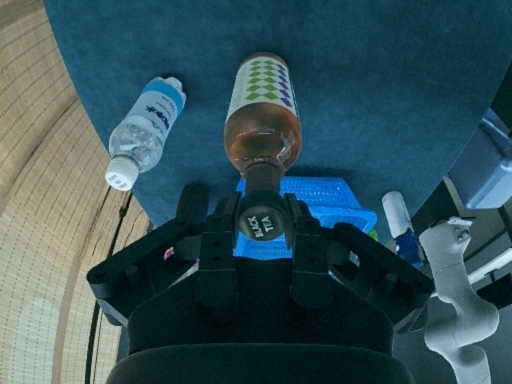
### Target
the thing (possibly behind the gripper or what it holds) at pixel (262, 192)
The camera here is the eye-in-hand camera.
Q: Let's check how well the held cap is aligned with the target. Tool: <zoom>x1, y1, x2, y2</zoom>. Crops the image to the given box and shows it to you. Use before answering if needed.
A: <zoom>210, 150, 310, 250</zoom>
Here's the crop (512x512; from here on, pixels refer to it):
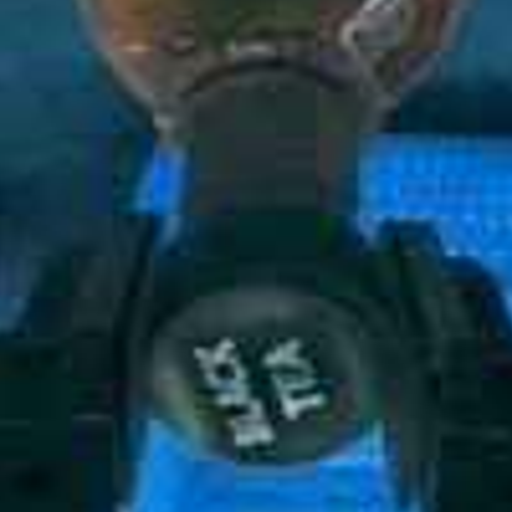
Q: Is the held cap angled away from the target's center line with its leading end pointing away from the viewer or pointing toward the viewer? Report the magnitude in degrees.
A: 21° away
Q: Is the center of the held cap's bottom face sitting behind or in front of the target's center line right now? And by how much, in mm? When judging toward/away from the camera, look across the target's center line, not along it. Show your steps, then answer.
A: Leading end at (270, 300), target at (266, 217)
Gap along the axis ≈ 12.9 mm
Pushed straight on, it lands at (271, 217)
Its miss has a component of 0.9 px away from the viewer
Scale that way ≈ 4.65 px/mm
Offset = 0.9 / 4.65 = 0.2 mm
Answer: 0.2 mm behind
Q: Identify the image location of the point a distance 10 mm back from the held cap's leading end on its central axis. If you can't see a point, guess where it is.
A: (269, 350)
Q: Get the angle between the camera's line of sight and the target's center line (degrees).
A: 53
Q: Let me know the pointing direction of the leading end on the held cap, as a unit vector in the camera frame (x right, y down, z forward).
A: [0.03, -0.53, 0.85]
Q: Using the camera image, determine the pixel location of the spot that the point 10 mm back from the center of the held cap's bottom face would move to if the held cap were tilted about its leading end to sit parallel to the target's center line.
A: (268, 370)
